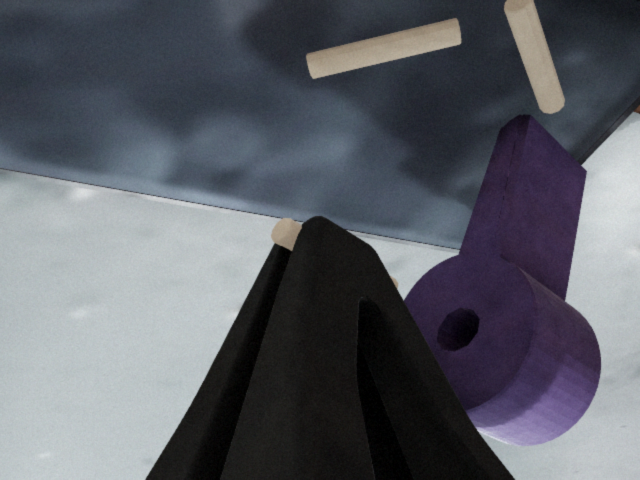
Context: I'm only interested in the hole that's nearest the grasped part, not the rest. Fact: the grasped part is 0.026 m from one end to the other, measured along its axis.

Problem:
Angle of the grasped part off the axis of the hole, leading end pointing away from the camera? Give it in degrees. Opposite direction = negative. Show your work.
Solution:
If it were straight, the grasped part would be seen about 45° from end-on
It's seen about 45° from end-on
Its back end leans 45 - 45 = 0°
Final answer: 0
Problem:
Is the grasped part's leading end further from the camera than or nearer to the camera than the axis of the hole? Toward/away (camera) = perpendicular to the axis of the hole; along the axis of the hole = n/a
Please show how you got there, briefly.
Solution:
Leading end at (388, 289), hole at (457, 329)
Gap along the axis ≈ 16.8 mm
Pushed straight in, it lands at (443, 320)
Its miss has a component of 16.5 px further from the camera
Scale that way ≈ 4.24 px/mm
Offset = 16.5 / 4.24 = 3.9 mm
Final answer: Further
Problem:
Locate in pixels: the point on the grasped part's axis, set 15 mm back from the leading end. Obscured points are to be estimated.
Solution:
(330, 257)
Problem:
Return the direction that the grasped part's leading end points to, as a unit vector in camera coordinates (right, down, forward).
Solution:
[0.68, 0.39, 0.62]
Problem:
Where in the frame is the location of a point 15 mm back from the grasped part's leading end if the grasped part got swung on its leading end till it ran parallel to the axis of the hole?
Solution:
(331, 256)
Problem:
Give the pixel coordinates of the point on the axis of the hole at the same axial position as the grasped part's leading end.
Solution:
(402, 297)
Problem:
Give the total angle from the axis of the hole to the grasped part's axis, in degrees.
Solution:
1
